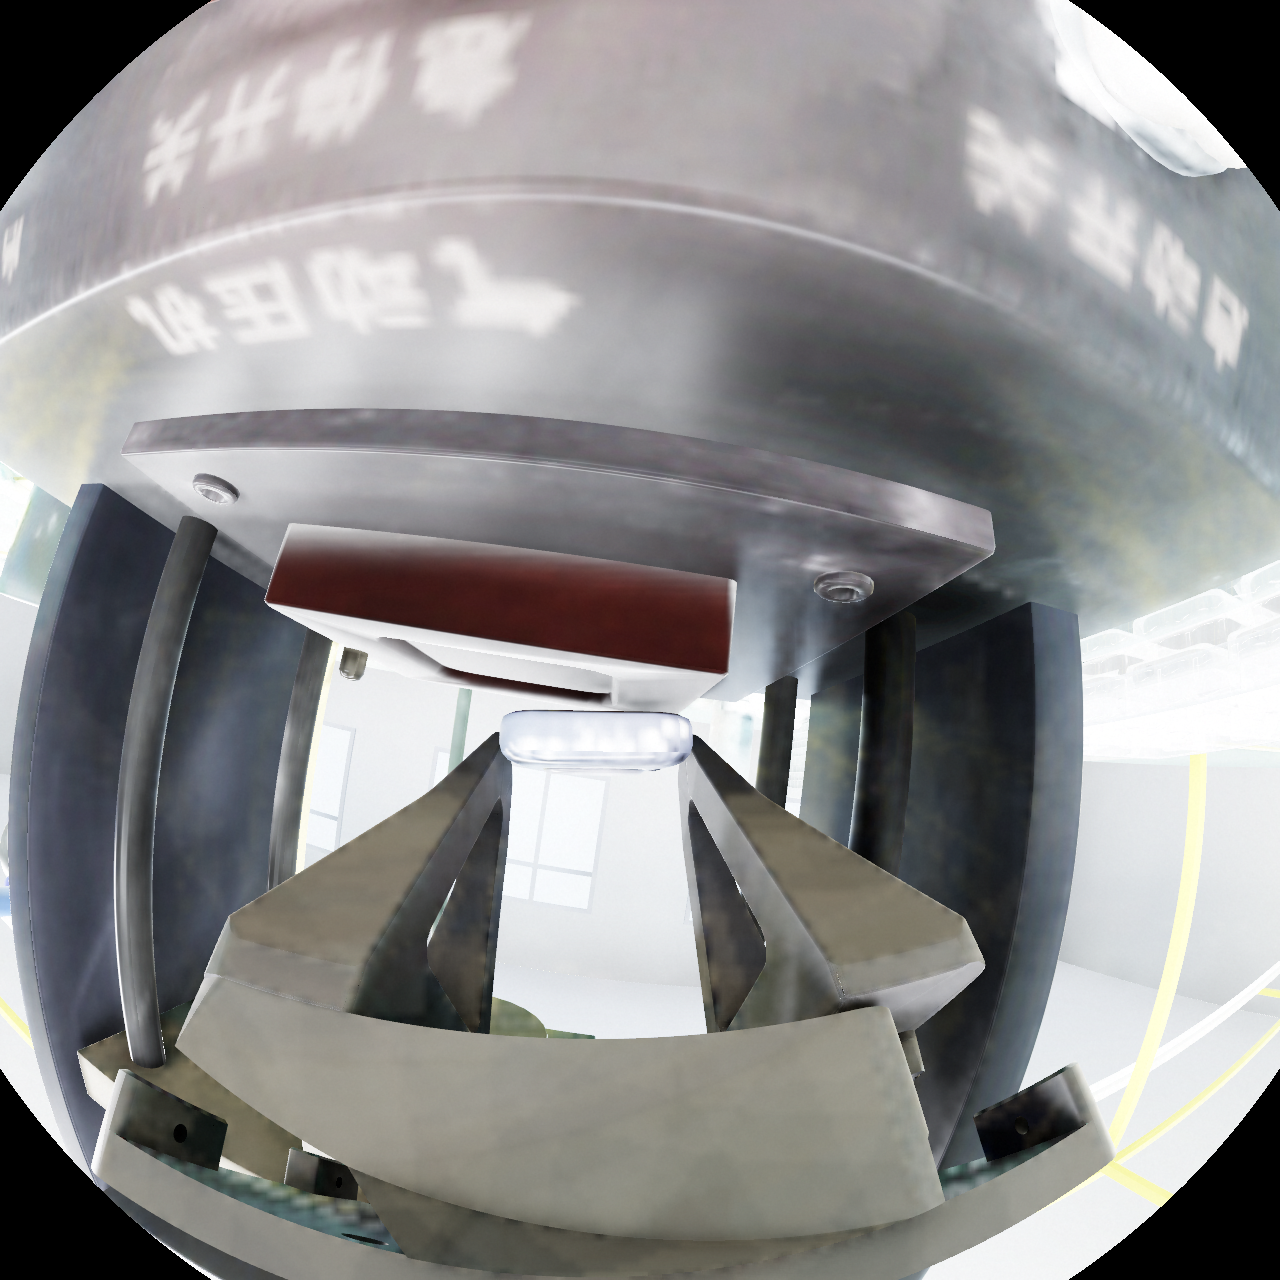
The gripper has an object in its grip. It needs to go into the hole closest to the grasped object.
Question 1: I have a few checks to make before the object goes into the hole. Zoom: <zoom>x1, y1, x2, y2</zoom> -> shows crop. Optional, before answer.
<zoom>240, 400, 990, 1150</zoom>
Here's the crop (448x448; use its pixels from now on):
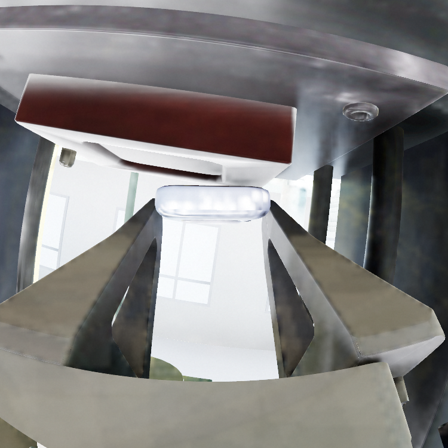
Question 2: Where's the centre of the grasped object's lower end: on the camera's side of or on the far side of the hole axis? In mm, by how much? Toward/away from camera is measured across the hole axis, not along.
Can't tell exactly from this view: probably between 0.0 mm and 10.0 mm to the far side. I'd look again from closer, or from another side.
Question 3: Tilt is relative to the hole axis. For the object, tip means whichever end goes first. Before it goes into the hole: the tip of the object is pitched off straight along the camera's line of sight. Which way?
Away from the lens
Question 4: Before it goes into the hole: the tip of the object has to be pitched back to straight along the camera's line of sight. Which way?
Toward the lens
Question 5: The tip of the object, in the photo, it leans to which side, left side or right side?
left
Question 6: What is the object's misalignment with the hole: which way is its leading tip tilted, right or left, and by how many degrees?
Left, 8 degrees
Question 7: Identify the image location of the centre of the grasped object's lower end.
(211, 193)
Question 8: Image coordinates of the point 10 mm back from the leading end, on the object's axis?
(211, 219)
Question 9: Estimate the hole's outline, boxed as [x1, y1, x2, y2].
[72, 138, 227, 184]
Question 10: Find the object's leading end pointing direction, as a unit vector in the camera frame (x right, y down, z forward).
[0.00, -0.96, 0.28]
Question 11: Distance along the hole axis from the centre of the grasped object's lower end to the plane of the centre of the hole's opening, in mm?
6.3 mm
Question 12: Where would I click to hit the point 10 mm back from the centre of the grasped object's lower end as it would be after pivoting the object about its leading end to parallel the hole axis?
(207, 219)
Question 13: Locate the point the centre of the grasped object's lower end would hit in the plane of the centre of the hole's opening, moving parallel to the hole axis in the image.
(214, 177)
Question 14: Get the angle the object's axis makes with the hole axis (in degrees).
8°
